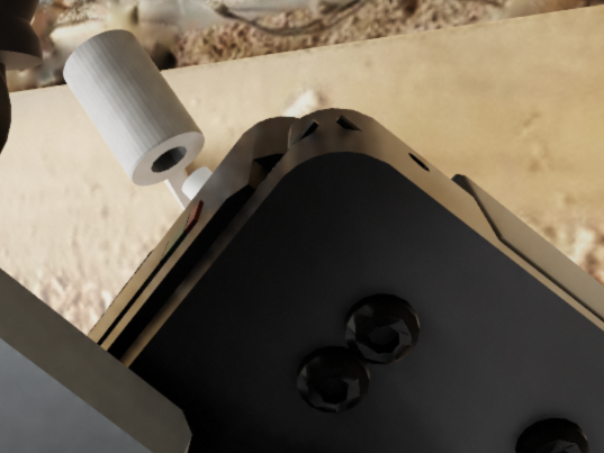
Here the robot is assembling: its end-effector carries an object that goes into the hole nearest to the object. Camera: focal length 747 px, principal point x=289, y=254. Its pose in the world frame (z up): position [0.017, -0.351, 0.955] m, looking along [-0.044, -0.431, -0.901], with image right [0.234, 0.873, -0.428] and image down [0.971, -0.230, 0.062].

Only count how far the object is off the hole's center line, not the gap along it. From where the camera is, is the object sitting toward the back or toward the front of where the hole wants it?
back
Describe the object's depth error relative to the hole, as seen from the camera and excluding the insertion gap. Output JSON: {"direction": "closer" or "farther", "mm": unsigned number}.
{"direction": "farther", "mm": 4}
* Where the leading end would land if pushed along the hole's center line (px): x=181, y=160
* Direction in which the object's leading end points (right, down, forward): [-0.69, -0.69, 0.21]
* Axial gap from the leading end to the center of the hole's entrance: 6 mm
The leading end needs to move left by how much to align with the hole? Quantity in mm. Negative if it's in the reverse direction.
+2
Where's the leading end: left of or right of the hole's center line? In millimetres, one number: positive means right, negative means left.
+2
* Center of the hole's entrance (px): x=169, y=159
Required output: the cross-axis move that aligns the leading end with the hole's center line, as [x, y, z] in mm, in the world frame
[0.1, -0.2, 5.0]
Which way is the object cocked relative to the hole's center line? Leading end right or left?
Left
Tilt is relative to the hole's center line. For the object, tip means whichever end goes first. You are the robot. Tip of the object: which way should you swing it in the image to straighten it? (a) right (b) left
a
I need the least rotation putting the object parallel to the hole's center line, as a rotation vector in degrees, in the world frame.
[1, -3, -9]
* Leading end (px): x=194, y=179
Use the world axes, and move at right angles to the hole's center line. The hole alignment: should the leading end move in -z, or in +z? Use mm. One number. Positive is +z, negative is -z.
+5
